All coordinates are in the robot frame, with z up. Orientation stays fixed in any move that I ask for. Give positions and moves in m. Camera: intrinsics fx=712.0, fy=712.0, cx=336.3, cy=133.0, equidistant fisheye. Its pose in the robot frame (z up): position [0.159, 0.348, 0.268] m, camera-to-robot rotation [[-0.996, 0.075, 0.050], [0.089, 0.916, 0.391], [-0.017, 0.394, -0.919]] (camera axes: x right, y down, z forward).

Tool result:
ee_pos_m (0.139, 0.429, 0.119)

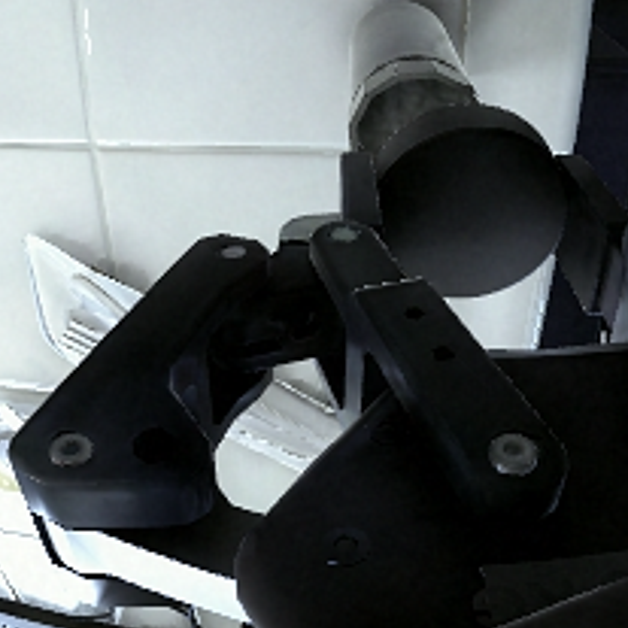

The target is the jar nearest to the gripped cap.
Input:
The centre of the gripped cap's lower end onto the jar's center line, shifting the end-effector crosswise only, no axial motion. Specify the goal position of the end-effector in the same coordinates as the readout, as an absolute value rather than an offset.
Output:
(0.146, 0.430, 0.119)
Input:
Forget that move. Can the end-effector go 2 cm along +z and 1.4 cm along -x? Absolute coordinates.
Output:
(0.125, 0.429, 0.139)
